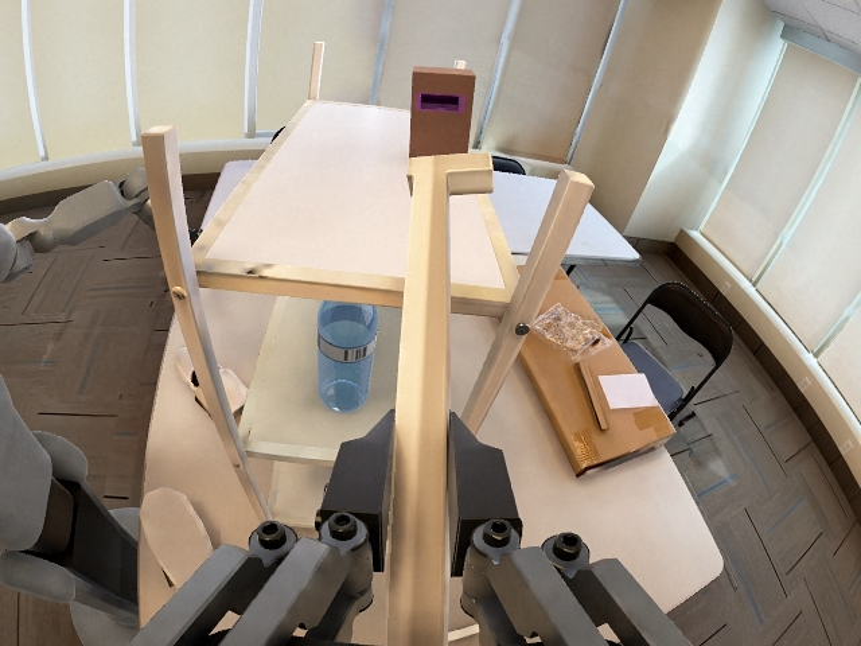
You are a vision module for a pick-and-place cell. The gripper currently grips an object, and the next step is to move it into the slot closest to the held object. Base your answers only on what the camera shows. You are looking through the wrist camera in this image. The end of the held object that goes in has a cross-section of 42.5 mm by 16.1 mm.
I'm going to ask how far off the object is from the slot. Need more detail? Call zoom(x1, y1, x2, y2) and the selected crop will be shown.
zoom(160, 0, 620, 460)
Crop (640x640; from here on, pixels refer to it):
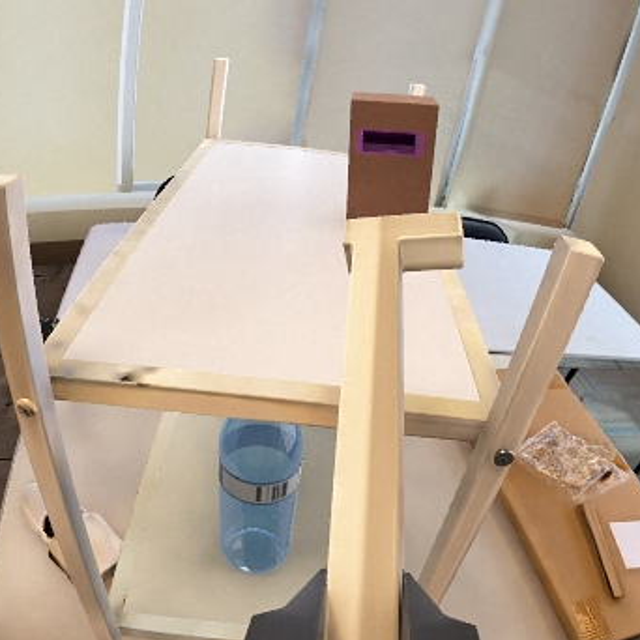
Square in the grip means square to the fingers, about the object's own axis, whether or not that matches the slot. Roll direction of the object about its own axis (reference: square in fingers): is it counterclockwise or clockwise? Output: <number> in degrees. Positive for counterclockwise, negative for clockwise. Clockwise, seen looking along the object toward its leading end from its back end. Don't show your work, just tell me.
9.5
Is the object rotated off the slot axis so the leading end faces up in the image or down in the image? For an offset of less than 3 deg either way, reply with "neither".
Up
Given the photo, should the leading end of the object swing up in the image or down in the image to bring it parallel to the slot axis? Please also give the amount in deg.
Down, 12.7 deg
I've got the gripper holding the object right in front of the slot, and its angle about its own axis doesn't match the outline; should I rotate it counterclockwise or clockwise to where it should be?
Rotate it 10.2° clockwise.
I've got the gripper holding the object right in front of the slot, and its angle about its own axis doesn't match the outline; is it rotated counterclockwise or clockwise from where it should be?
It's rotated 10.2° counterclockwise from where it should be.
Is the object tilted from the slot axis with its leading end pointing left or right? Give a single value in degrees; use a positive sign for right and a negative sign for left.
1.5
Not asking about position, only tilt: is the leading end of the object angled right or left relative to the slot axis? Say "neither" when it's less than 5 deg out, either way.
neither
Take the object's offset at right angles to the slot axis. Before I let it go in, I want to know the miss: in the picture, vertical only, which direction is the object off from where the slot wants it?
Up
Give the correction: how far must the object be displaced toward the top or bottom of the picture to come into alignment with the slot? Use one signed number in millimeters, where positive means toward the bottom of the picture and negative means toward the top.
+19.7 mm
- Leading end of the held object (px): (403, 230)
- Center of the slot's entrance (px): (390, 142)
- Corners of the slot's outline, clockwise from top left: (362, 131), (419, 134), (417, 154), (361, 151)
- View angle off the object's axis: 34.3 deg
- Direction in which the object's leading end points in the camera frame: [0.02, -0.83, 0.55]
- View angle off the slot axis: 12.8 deg
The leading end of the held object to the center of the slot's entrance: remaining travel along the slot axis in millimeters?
Unclear when looking along the axis: probably 213 to 260 mm. A side view would settle it.
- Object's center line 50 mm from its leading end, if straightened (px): (411, 291)
